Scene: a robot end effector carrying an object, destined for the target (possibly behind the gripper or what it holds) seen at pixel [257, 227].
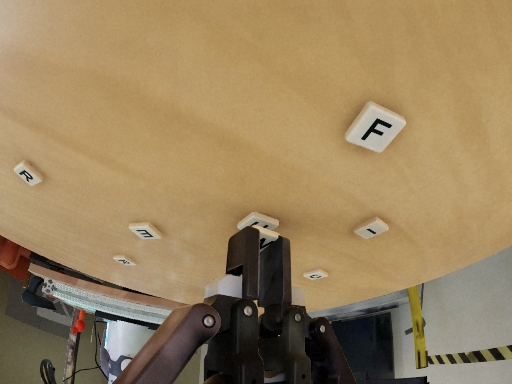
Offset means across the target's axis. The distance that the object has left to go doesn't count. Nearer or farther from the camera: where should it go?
farther

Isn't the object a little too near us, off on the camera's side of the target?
Yes

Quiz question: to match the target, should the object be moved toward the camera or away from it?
Away from it

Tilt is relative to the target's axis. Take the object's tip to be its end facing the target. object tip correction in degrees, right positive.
7.1

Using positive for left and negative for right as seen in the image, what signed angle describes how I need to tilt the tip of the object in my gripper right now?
-7.1°

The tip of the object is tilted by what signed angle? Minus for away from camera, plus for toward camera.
-8.8°

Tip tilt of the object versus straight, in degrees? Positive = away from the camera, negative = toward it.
+8.8°

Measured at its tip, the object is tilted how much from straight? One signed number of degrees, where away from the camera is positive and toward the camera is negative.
+8.8°
